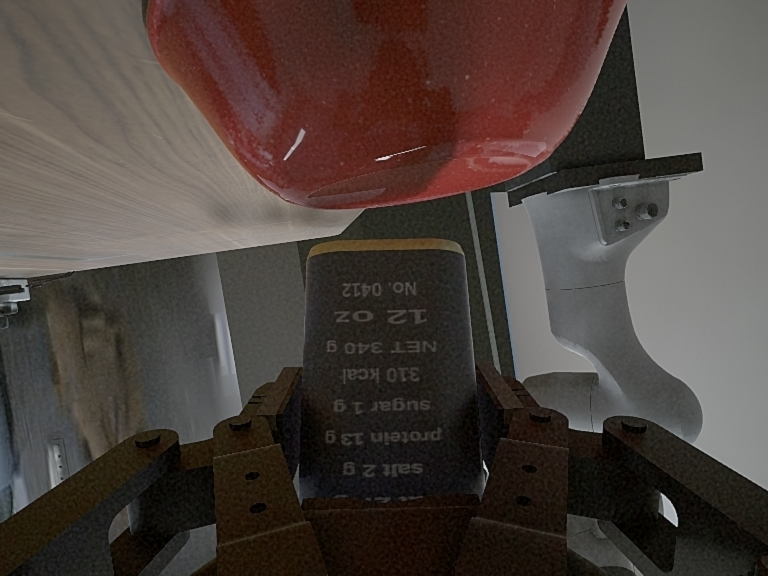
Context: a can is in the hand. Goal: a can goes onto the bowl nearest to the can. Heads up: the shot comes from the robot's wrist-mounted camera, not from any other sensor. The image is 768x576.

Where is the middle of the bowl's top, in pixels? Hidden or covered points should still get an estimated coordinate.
(414, 187)
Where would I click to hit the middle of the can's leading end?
(384, 275)
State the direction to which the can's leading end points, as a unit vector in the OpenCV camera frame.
[-0.02, -0.98, 0.20]
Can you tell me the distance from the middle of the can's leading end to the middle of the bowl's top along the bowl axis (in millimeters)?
30.3 mm
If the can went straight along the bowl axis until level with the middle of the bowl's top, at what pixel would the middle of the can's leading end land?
(372, 193)
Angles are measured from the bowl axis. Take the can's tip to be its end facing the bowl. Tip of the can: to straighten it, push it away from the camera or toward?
Toward
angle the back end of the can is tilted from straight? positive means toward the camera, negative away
+15°
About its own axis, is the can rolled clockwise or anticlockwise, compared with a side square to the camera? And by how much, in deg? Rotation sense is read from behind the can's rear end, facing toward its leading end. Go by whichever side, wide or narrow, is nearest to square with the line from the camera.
Clockwise, 1°
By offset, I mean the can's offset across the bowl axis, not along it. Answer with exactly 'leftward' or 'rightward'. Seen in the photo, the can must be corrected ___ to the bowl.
rightward
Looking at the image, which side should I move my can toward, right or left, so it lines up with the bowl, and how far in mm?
Right, 15.6 mm
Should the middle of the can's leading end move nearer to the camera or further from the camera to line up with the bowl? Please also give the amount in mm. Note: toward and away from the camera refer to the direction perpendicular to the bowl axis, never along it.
Hard to tell from this view: probably between 4.0 mm nearer and 6.0 mm further. A closer look or another angle would help.
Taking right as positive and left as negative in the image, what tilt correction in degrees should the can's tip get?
-6°
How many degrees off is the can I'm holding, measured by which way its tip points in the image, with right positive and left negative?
6°
